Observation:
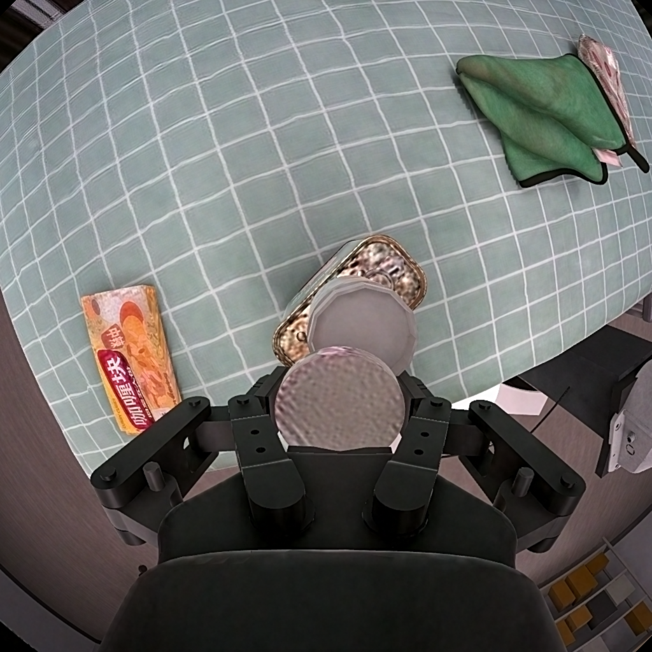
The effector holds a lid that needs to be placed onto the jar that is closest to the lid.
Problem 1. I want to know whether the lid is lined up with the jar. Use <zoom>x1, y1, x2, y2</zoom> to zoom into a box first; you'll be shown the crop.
<zoom>140, 220, 460, 540</zoom>
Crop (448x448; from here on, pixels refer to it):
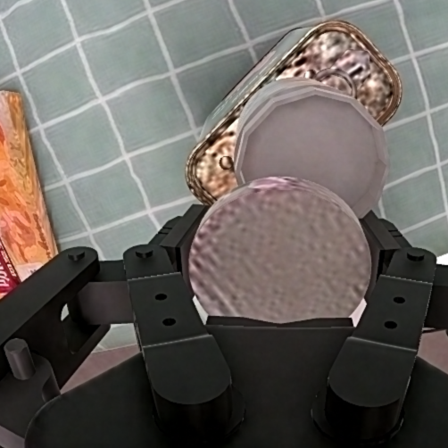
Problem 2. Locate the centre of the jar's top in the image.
(315, 169)
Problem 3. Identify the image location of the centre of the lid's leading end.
(279, 257)
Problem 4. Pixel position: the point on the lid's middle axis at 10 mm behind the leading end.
(279, 274)
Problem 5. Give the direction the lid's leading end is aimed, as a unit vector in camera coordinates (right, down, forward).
[0.04, -0.25, 0.97]
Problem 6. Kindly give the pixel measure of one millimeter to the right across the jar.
3.3
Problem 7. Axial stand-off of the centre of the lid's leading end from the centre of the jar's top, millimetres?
5.2 mm
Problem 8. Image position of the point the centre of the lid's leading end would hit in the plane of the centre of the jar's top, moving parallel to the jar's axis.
(278, 250)
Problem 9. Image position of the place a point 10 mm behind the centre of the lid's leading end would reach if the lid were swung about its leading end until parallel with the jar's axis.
(283, 274)
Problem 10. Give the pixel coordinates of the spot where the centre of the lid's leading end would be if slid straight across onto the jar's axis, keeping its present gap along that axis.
(318, 174)
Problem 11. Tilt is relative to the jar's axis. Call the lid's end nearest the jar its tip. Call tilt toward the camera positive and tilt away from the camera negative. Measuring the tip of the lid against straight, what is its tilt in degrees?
-3°
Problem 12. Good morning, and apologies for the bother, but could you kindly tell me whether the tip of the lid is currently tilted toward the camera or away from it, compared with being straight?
Away
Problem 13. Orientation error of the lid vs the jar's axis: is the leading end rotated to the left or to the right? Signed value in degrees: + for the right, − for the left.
6
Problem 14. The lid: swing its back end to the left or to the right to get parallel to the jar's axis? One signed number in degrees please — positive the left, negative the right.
-6
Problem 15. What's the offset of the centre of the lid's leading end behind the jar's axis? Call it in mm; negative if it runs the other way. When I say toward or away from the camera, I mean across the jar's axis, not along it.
22.2
